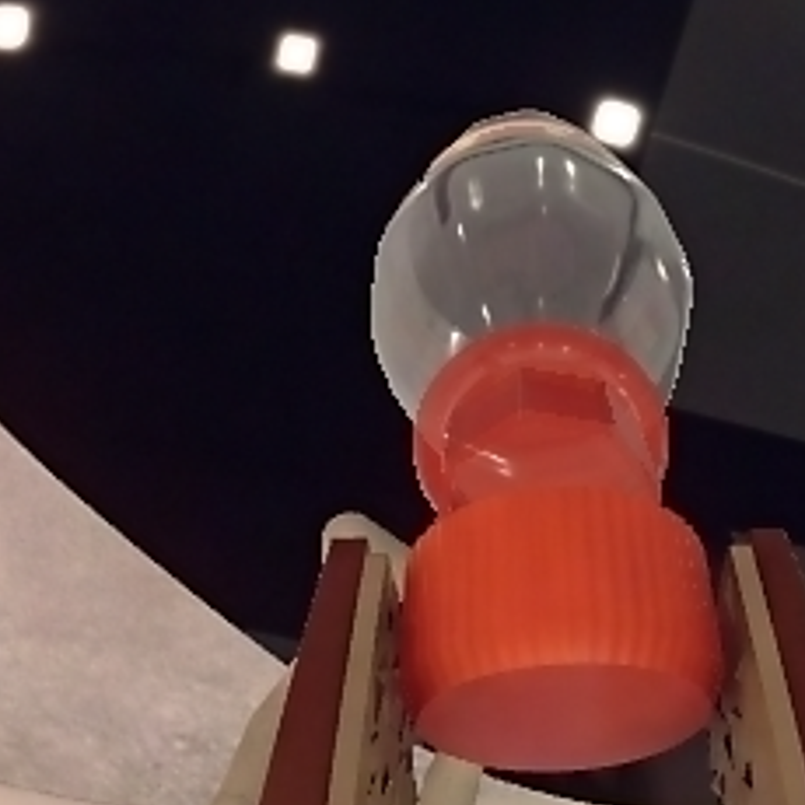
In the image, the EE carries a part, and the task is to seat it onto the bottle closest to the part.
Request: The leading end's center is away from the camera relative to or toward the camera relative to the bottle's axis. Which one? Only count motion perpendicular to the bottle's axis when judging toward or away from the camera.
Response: away
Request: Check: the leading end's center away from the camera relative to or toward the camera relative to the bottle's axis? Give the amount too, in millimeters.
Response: away, 3 mm
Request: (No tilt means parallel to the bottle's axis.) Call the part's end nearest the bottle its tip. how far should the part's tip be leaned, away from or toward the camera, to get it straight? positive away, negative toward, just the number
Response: +25°
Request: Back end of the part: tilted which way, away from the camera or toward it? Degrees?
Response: Away from the camera, 25°
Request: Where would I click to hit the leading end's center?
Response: [555, 577]
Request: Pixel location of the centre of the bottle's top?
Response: [546, 515]
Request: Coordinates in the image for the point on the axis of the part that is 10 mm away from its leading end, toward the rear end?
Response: [561, 667]
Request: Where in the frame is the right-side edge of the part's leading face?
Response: [704, 567]
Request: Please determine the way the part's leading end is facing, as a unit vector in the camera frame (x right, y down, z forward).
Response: [-0.07, -0.81, 0.58]
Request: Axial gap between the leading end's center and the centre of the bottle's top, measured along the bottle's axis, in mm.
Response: 8 mm
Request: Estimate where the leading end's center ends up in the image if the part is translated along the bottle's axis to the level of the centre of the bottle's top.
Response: [552, 537]
